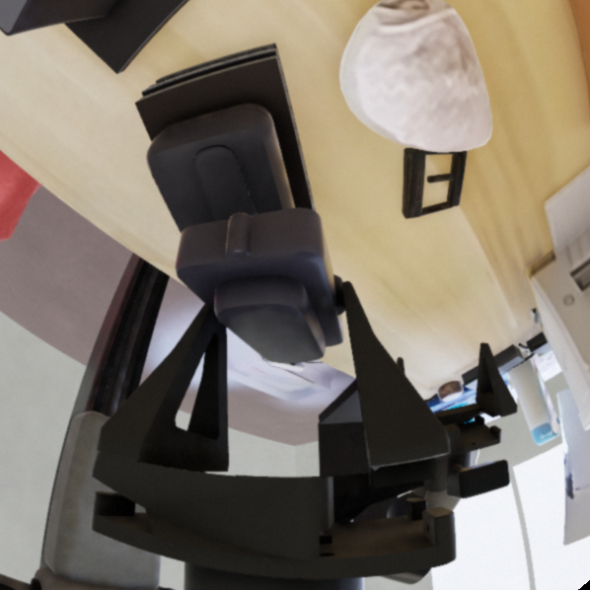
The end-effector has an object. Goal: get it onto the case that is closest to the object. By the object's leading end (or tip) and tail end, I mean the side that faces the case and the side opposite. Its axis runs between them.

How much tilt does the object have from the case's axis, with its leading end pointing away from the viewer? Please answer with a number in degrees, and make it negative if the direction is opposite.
-15
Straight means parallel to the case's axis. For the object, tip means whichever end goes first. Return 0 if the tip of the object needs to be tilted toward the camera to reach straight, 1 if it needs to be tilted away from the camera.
1
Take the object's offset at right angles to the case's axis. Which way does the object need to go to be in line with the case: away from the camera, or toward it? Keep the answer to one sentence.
It needs to go away from the camera.
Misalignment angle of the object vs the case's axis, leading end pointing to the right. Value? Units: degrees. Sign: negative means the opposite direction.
-2
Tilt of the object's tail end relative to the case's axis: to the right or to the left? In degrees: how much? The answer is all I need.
2 deg right
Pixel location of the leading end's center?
[279, 287]
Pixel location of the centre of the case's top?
[238, 227]
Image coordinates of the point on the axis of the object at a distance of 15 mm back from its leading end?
[280, 318]
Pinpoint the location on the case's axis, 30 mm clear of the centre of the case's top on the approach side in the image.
[232, 265]
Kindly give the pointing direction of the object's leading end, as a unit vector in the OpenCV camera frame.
[-0.02, -0.80, 0.60]
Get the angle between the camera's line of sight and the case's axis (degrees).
39
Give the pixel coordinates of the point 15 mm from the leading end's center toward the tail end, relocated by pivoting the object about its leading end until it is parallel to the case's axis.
[279, 314]
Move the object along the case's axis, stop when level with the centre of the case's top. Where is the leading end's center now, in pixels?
[279, 224]
